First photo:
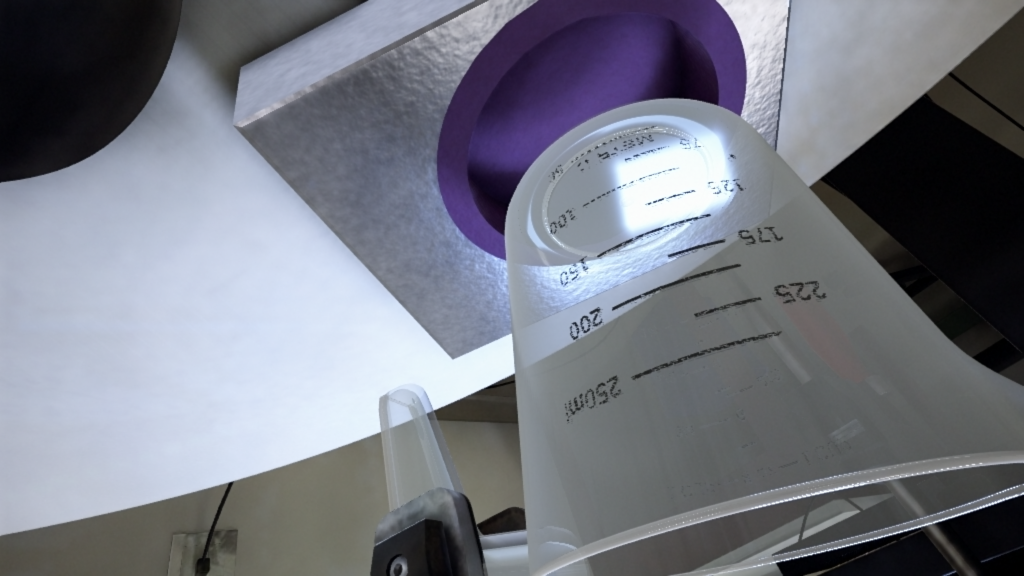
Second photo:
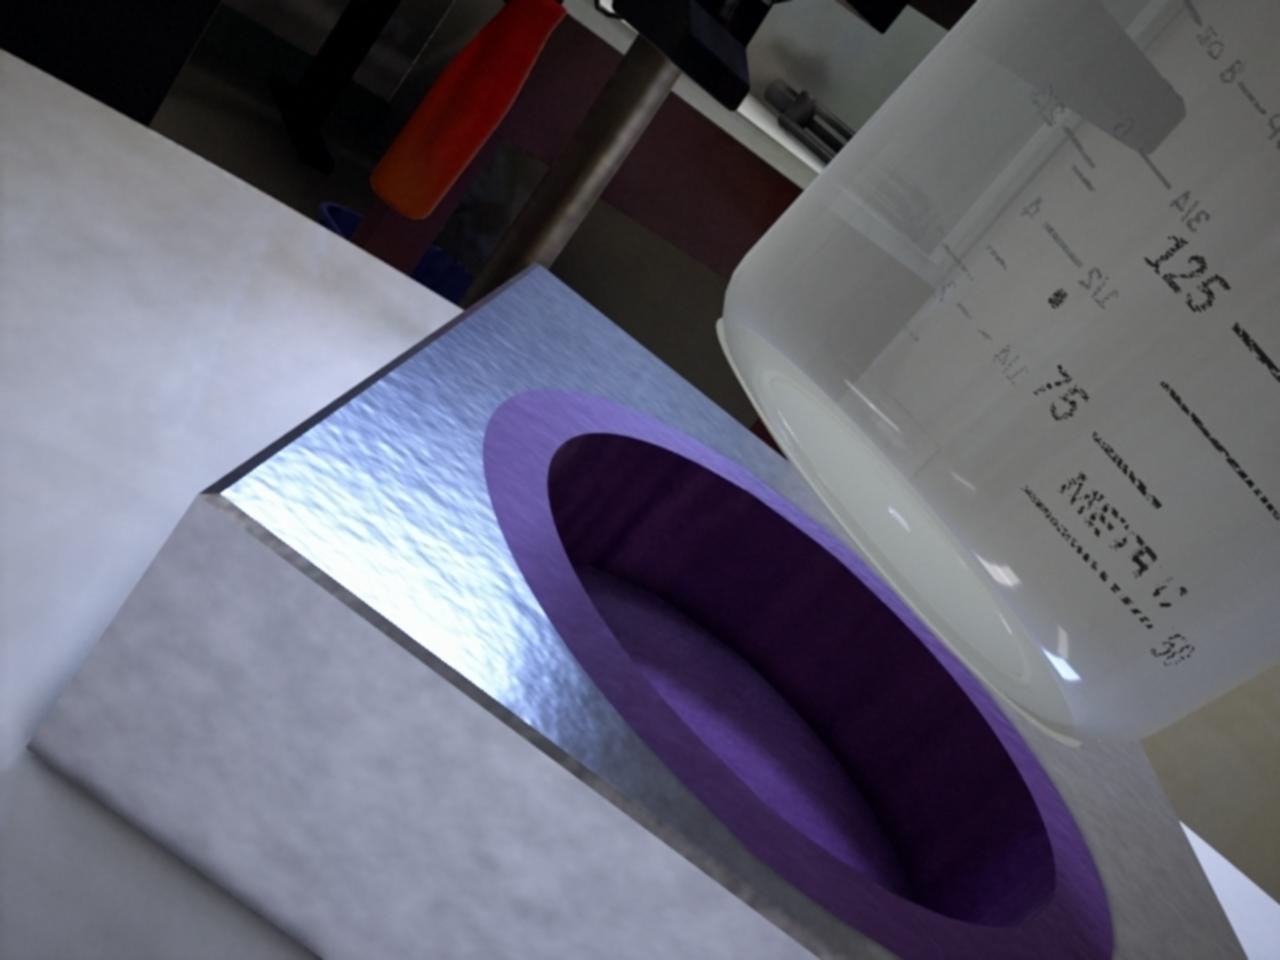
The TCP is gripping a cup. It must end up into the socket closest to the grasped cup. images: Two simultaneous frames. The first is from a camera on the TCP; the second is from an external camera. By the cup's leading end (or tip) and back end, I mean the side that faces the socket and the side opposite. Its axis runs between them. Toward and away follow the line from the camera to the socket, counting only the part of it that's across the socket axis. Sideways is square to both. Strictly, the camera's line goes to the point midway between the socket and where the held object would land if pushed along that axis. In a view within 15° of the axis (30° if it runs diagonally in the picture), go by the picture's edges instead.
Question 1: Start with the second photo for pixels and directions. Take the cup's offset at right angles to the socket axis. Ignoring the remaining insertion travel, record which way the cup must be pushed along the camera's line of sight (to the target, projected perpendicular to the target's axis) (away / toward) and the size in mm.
Toward, 4.7 mm
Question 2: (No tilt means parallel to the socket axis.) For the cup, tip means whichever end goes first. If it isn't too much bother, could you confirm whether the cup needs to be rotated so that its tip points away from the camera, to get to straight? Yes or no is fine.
Yes
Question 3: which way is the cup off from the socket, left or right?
left
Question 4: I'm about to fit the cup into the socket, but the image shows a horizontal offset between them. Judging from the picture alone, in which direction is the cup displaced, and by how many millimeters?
Left, 2.9 mm.
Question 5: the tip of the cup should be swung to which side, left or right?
right
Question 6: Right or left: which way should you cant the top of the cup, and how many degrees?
Left, 7 degrees
